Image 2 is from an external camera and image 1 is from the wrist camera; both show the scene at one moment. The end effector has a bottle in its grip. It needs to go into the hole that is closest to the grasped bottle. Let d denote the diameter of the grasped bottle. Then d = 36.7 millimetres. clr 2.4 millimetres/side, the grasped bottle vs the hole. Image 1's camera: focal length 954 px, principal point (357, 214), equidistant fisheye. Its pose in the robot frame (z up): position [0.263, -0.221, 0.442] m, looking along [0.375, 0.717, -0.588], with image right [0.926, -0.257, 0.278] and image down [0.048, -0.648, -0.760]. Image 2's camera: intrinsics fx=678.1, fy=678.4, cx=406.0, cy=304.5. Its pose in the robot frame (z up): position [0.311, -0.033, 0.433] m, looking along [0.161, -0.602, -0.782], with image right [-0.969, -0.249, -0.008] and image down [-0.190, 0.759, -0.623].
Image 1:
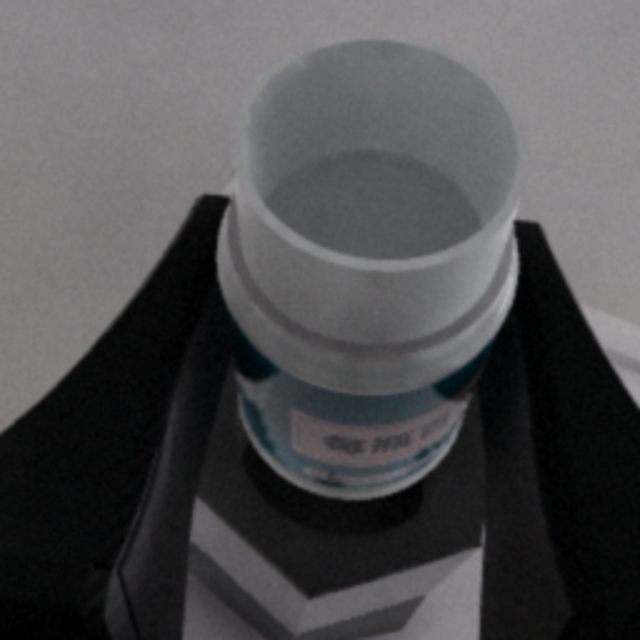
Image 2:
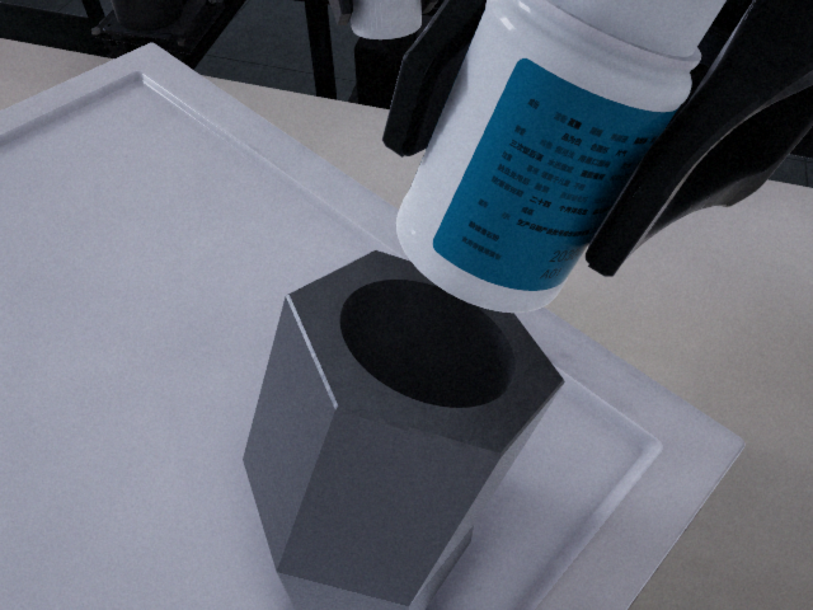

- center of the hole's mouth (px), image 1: (347, 427)
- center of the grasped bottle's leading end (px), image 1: (351, 395)
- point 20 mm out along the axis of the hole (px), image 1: (359, 389)
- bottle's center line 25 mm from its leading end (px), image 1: (359, 328)
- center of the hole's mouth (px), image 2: (429, 337)
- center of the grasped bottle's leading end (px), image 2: (475, 255)
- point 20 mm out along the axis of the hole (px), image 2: (460, 267)
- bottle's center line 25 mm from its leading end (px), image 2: (530, 153)
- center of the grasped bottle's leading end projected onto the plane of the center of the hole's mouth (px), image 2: (439, 336)
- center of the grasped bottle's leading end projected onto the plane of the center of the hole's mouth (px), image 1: (338, 438)

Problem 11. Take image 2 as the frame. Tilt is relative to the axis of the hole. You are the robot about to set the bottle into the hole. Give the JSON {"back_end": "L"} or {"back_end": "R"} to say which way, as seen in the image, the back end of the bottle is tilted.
{"back_end": "R"}

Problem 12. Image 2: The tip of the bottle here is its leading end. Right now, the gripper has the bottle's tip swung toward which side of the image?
Left

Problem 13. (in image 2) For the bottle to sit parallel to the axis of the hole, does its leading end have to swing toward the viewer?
yes

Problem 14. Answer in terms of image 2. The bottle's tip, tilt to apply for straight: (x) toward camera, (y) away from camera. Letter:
x

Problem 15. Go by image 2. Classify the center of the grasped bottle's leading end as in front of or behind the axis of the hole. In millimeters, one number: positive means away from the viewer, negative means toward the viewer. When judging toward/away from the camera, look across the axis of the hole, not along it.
2.0

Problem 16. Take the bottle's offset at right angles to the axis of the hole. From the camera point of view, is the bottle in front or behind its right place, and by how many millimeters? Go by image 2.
Behind, 2.0 mm

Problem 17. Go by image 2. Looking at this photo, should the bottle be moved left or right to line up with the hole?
It should be moved left.

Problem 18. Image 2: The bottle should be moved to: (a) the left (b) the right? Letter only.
a

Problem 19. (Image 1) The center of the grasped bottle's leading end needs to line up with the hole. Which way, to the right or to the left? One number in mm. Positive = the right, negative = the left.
1.0

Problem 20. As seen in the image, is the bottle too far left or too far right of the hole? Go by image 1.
Too far left
